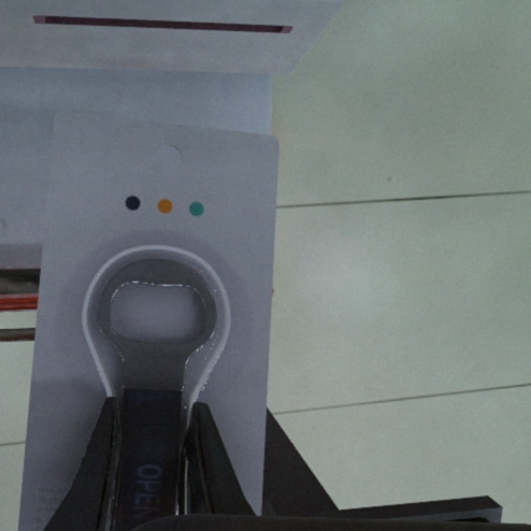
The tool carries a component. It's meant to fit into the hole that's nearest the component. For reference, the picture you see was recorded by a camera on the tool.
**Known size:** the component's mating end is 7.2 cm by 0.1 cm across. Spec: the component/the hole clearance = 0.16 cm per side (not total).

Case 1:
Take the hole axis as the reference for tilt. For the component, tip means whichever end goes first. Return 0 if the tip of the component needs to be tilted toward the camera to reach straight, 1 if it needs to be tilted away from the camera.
0
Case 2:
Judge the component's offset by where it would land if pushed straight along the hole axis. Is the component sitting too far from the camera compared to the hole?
Yes
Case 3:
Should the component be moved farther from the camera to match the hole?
No
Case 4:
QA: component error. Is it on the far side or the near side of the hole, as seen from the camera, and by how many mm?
Far side, 2.5 mm
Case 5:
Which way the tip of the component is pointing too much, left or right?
It points too much to the right.
